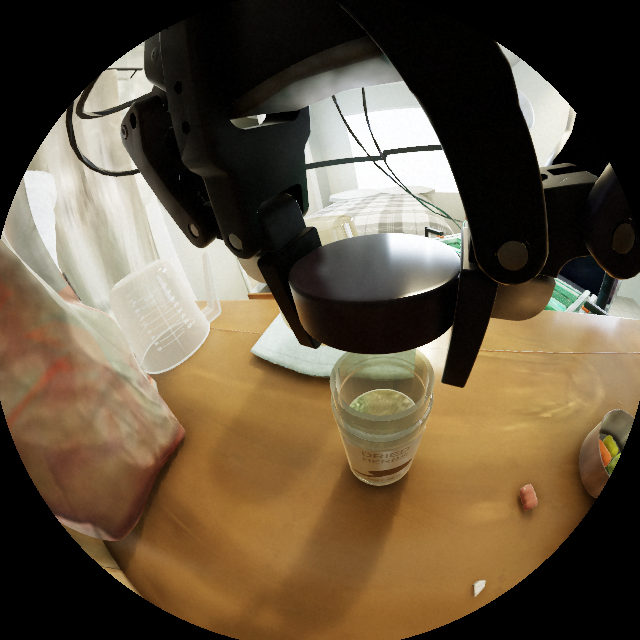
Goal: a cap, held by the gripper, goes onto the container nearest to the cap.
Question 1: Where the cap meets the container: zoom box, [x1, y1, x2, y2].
[230, 150, 540, 460]
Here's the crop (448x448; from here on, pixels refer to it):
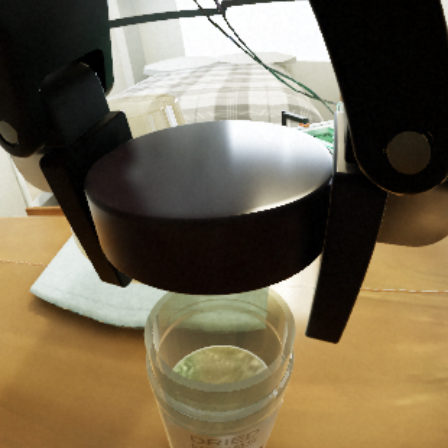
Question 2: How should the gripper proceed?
It's lined up and straight, so slide it straight on.
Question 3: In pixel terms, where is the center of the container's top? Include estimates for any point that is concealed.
(219,324)
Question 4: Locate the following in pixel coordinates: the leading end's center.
(214,213)
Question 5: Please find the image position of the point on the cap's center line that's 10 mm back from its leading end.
(209,164)
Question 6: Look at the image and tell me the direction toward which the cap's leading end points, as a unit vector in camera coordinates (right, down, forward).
[0.20, 0.80, 0.56]
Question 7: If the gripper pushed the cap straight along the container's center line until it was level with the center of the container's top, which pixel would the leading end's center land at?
(219,324)
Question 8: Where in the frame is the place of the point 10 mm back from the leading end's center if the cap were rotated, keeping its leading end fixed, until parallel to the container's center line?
(210,164)
